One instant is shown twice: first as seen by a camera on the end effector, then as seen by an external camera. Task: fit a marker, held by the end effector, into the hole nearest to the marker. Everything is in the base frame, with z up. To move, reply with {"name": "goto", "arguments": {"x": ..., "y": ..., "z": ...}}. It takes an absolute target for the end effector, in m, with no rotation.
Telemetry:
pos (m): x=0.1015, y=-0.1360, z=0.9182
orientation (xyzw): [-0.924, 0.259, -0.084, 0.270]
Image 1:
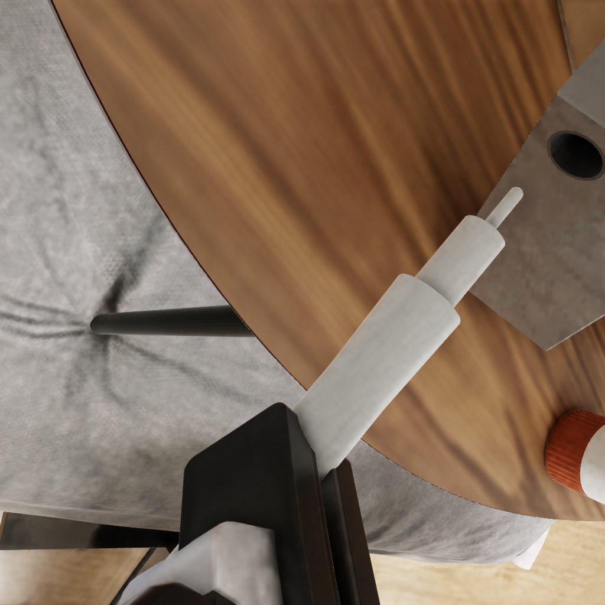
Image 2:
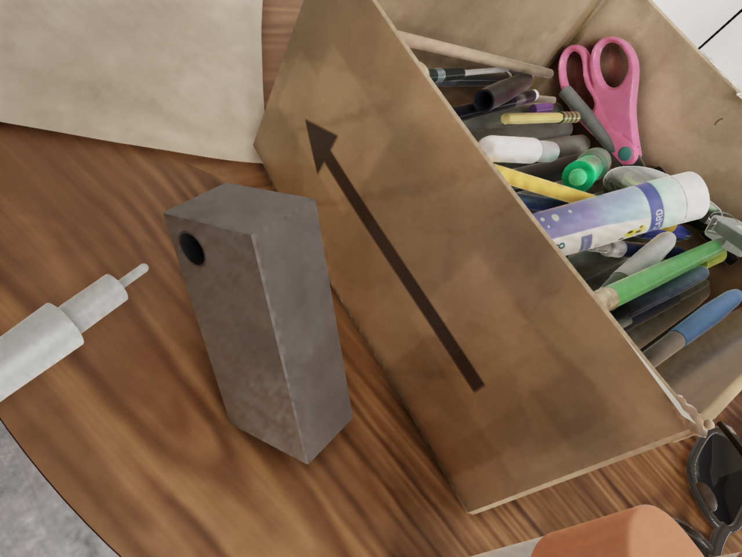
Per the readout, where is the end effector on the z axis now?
0.9182
